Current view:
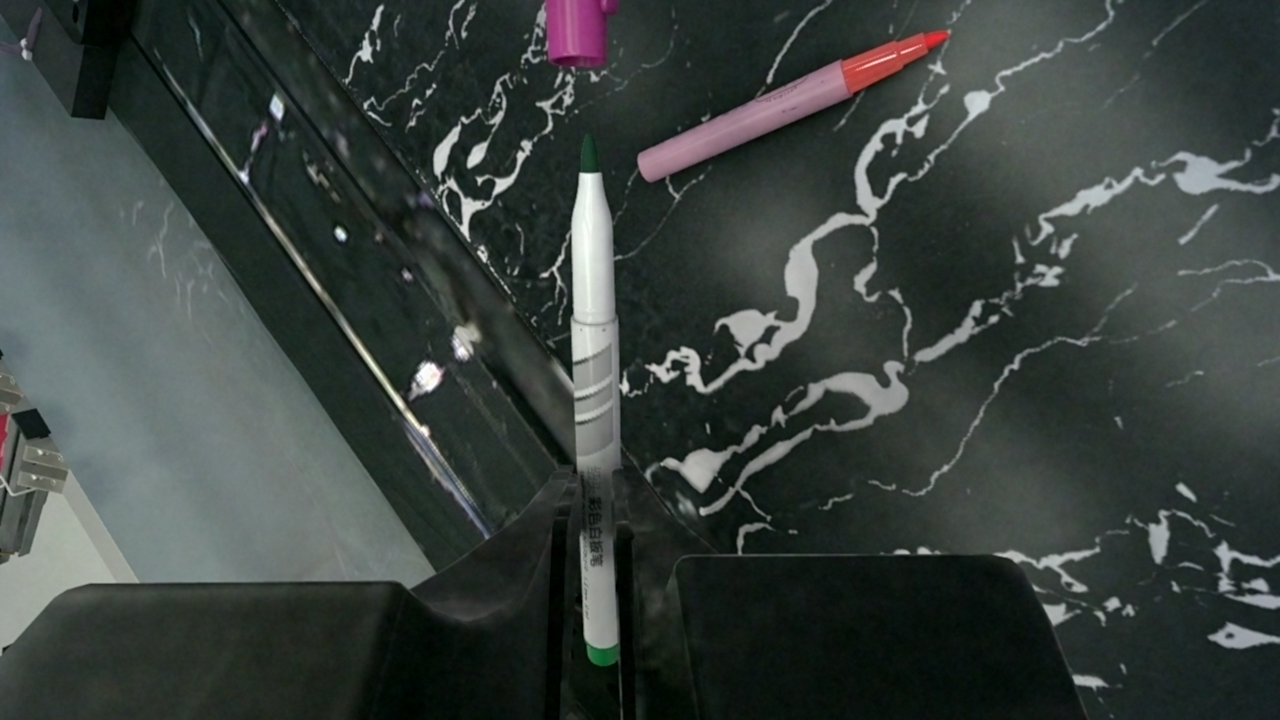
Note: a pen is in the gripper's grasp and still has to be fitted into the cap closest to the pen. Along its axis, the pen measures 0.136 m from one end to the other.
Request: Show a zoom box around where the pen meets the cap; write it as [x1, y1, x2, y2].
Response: [400, 30, 740, 370]
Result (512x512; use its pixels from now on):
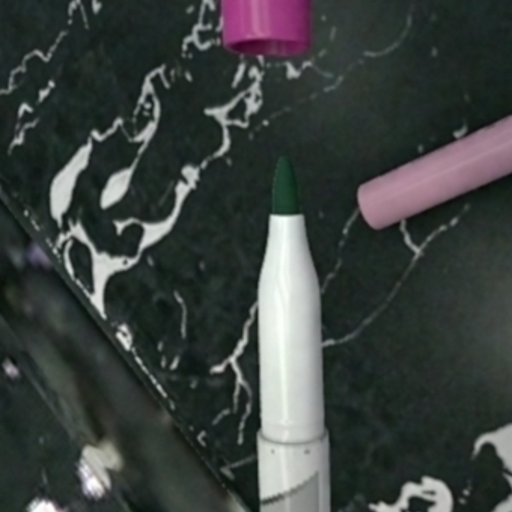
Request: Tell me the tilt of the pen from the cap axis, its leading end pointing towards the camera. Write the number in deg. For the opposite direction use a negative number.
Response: +9
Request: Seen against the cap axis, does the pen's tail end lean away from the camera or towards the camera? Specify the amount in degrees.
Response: away, 9°
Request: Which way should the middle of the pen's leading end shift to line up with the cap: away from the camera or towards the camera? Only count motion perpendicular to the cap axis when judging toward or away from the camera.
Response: away
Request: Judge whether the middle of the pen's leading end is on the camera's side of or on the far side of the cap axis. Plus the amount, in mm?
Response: camera's side, 4 mm
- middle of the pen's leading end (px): [285, 156]
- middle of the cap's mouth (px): [268, 47]
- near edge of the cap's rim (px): [267, 39]
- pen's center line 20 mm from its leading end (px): [289, 317]
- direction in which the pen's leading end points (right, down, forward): [0.00, -0.91, -0.42]
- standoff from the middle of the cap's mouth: 13 mm
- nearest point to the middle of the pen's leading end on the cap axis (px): [271, 159]
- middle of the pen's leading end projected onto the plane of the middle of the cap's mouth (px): [281, 41]
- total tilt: 9°
